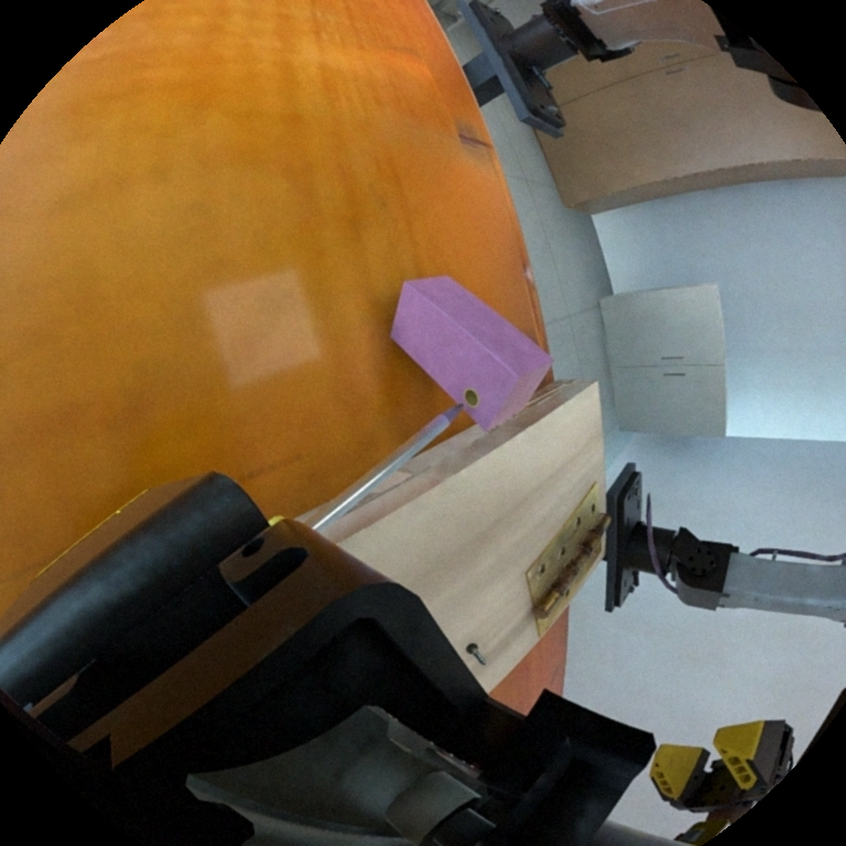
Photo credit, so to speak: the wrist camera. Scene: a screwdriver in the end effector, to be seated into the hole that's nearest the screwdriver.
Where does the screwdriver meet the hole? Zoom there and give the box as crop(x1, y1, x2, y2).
crop(380, 350, 500, 470)
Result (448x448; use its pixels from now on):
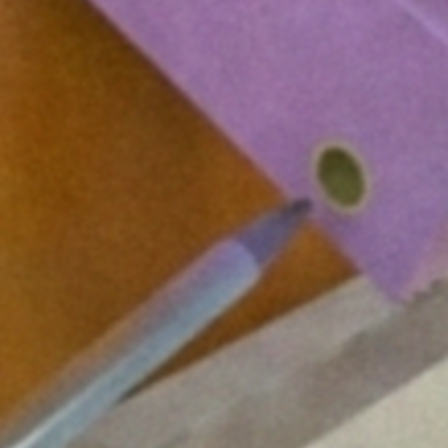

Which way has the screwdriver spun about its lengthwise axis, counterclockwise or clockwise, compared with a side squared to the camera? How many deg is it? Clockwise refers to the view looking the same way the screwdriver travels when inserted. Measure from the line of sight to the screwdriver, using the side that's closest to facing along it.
Hard to tell from this view: probably between 2 degrees clockwise and 25 degrees counterclockwise. A closer look or another angle would help.

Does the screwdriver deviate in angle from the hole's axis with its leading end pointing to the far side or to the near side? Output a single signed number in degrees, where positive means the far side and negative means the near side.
2

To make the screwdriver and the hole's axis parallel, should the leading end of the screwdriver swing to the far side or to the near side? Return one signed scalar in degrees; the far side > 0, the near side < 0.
-2

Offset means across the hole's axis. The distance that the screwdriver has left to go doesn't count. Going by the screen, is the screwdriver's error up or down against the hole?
The error is down on the screen.

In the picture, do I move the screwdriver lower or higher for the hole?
Move it higher in the picture.

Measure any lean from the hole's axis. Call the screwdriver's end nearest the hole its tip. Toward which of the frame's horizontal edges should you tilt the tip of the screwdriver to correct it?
Toward the bottom edge

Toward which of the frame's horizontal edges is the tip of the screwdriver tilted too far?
Toward the top edge

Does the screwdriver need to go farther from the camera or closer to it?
Closer to the camera, by 3.4 mm.

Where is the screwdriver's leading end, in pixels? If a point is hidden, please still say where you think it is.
[308, 203]

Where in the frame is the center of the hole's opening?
[340, 177]

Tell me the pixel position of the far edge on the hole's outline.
[321, 186]

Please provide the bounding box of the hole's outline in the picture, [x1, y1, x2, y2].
[317, 146, 364, 207]

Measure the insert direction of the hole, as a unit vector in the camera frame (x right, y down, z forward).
[0.74, -0.36, 0.56]

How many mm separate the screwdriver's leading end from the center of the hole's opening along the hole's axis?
2.9 mm

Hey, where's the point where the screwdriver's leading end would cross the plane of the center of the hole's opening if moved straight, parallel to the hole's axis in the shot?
[326, 195]

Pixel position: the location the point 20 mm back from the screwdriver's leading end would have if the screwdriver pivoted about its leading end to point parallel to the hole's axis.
[173, 269]

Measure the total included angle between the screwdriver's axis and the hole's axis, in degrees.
10 degrees
